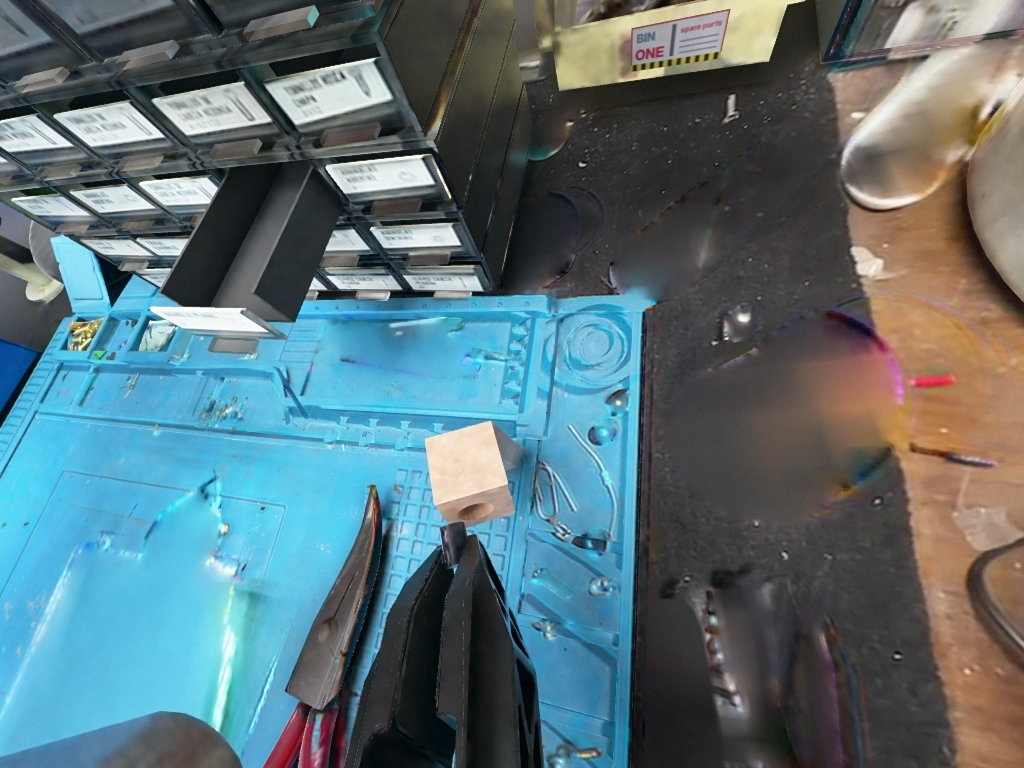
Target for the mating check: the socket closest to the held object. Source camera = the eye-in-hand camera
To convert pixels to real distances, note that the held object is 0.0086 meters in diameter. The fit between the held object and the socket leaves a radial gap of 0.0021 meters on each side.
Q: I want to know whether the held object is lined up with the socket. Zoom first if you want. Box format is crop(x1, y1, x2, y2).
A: crop(360, 440, 510, 590)
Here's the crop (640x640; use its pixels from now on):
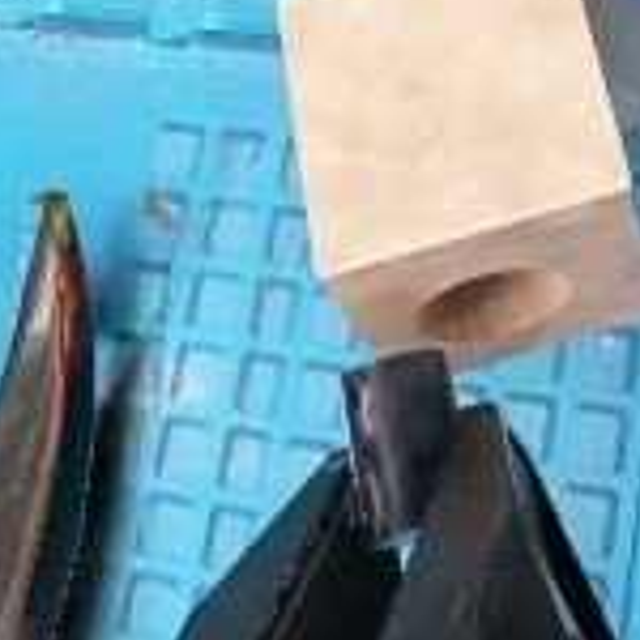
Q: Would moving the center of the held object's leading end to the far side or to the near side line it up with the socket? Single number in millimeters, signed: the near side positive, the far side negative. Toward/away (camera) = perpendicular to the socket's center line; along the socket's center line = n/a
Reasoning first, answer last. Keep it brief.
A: Leading end at [392, 366], socket at [492, 306]
Gap along the axis ≈ 3.1 mm
Pushed straight in, it lands at [386, 329]
Its miss has a component of 2.8 px to the near side
Scale that way ≈ 4.96 px/mm
Offset = 2.8 / 4.96 = 0.6 mm
Final answer: -0.6
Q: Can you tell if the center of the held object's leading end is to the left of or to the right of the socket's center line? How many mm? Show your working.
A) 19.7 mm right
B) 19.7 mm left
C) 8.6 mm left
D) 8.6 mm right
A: Leading end at [392, 366], socket at [492, 306]
Gap along the axis ≈ 3.1 mm
Pushed straight in, it lands at [386, 329]
Its miss has a component of 109.2 px left
Scale that way ≈ 12.69 px/mm
Offset = 109.2 / 12.69 = 8.6 mm
Final answer: C
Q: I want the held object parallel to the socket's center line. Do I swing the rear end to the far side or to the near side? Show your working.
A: If it were straight, the held object would be seen about 69° from end-on
It's seen about 80° from end-on
Its rear end leans 80 - 69 = 11° to the far side, so its leading end points to the near side
Final answer: near side
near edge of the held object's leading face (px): [388, 356]
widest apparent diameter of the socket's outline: 162 px
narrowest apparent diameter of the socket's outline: 63 px
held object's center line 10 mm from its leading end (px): [417, 500]
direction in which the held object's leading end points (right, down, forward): [-0.26, -0.85, 0.46]
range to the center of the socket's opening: 14.4 cm
